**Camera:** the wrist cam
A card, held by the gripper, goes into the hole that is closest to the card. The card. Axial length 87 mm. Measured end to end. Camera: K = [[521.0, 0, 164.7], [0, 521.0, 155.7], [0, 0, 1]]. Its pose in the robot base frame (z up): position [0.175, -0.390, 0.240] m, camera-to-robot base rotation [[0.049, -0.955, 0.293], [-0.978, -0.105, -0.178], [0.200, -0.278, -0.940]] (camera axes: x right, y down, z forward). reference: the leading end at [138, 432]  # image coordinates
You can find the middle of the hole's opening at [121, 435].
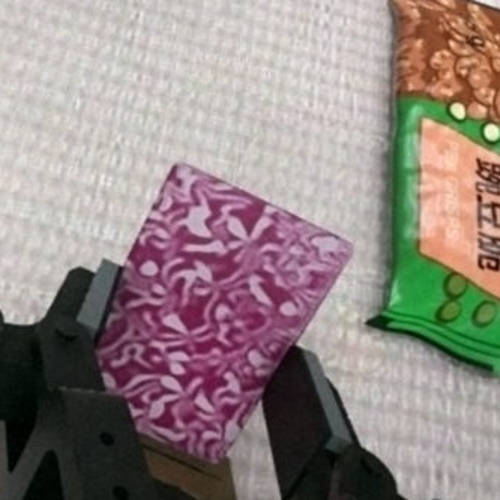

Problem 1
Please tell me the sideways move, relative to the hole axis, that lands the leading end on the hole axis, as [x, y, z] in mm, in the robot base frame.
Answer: [1.1, 4.8, 1.1]

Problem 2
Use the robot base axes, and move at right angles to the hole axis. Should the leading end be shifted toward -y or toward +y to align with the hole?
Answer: +y

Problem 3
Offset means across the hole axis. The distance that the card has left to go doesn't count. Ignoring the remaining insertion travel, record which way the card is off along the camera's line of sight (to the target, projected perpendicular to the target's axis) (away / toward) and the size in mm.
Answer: Away, 2.5 mm

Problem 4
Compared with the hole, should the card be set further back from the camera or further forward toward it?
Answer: Further forward

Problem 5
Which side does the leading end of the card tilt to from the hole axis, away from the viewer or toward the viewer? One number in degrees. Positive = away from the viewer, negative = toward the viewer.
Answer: 5

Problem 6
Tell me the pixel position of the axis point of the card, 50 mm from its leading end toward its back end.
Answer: [208, 307]

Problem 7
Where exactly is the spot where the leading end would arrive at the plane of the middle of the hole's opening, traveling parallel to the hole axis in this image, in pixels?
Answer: [135, 439]

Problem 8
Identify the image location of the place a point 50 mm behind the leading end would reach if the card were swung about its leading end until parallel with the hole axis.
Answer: [208, 301]
